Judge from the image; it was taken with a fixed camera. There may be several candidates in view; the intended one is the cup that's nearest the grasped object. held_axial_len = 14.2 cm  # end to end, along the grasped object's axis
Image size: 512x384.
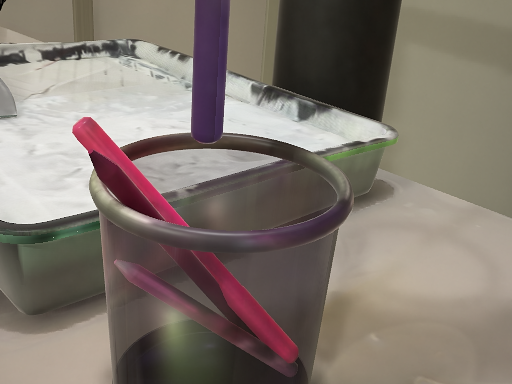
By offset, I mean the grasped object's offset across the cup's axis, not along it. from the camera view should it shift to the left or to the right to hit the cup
to the right
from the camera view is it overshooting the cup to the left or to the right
to the left
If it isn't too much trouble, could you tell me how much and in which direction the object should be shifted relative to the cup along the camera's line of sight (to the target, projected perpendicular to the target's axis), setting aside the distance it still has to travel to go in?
3.8 mm toward the camera
